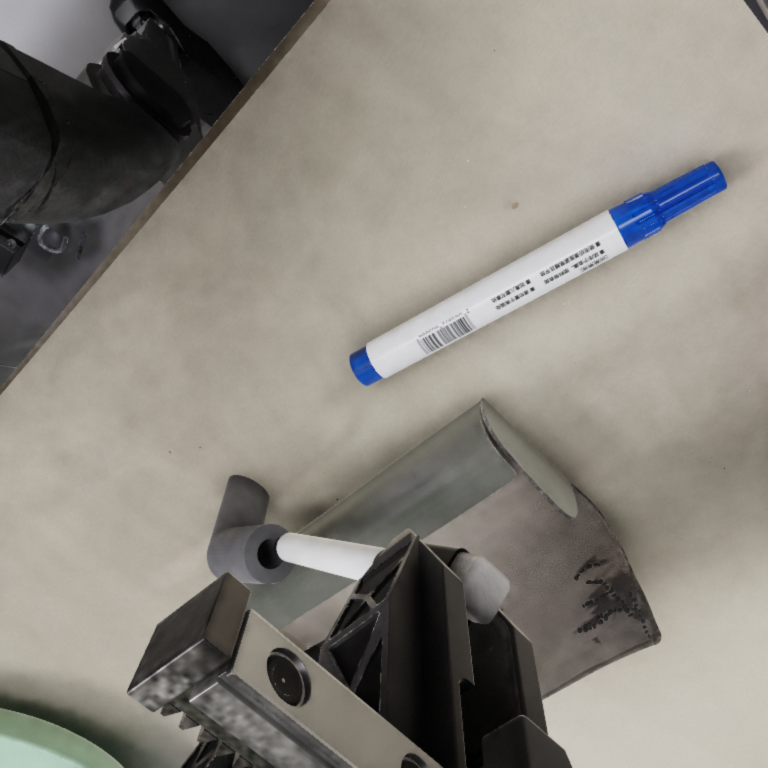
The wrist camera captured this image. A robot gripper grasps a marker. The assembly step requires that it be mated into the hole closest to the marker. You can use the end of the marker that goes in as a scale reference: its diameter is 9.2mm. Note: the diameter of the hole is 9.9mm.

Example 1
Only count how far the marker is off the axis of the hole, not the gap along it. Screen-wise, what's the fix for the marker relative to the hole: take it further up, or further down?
Take it further down on the screen.
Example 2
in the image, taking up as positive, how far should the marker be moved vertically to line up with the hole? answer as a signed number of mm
-2 mm
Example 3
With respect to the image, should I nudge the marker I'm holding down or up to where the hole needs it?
down
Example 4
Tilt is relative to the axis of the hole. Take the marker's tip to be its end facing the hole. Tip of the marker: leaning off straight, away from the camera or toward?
Away
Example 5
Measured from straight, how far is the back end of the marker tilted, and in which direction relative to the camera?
6°, toward the camera
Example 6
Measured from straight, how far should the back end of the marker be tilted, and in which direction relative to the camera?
6°, away from the camera
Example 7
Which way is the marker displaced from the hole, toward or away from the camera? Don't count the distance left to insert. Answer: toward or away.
away
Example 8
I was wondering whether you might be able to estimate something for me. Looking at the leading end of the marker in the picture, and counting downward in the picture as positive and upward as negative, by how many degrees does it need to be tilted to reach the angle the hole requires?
+5°
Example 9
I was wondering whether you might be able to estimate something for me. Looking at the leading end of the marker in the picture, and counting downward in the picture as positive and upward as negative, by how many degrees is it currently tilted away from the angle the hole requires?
-5°
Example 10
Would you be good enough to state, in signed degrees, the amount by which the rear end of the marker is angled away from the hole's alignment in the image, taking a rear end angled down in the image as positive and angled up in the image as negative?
+5°
